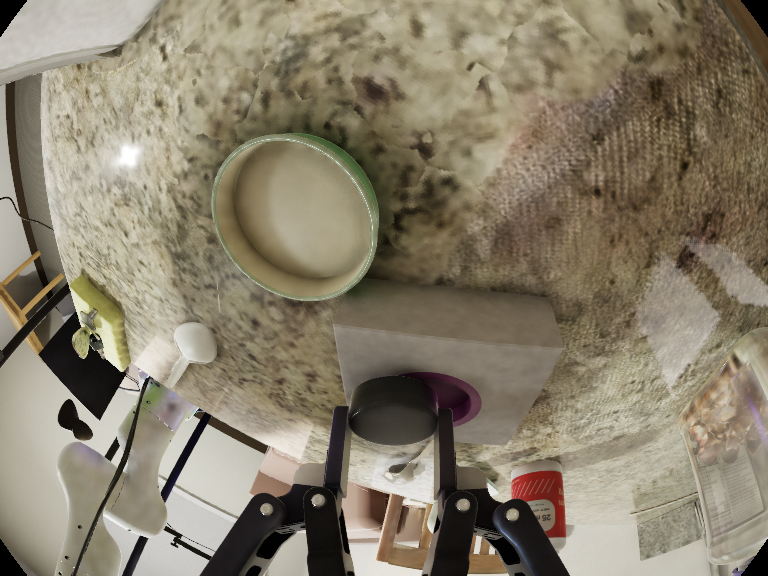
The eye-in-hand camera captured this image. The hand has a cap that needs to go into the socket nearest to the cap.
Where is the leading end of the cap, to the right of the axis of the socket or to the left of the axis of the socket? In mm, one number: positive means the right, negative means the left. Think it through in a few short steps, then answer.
Leading end at x=394, y=401, socket at x=428, y=404
Gap along the axis ≈ 4.5 mm
Pushed straight in, it lands at x=395, y=393
Its miss has a component of 33.9 px to the left
Scale that way ≈ 2.11 px/mm
Offset = 33.9 / 2.11 = 16.1 mm
Answer: -16.1

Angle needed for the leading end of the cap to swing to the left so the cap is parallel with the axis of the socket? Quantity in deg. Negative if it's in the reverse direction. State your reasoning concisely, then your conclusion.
Leading end at x=394, y=401
10 mm back along its center line: x=393, y=419
If it were straight, that would be at x=390, y=419
The difference has a component of 3.3 px to the right
At about 2.27 px/mm, that's 3.3 / 2.27 = 1.5 mm
Its back end leans asin(1.5 / 10) = 9° that way, so its leading end points to the left
Answer: -9

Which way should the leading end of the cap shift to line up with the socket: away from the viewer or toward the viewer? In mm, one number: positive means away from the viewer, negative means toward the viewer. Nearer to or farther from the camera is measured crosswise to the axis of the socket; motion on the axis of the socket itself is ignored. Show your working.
Leading end at x=394, y=401, socket at x=428, y=404
Gap along the axis ≈ 4.5 mm
Pushed straight in, it lands at x=395, y=393
Its miss has a component of 6.3 px toward the viewer
Scale that way ≈ 1.13 px/mm
Offset = 6.3 / 1.13 = 5.6 mm
Answer: +5.6

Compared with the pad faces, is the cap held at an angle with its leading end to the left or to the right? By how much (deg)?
0 degrees

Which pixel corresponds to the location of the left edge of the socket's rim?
x=385, y=398

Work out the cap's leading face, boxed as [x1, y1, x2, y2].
[350, 375, 437, 422]

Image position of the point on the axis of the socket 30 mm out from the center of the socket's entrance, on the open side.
x=420, y=461

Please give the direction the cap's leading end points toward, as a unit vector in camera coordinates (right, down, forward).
[0.04, -0.59, 0.81]
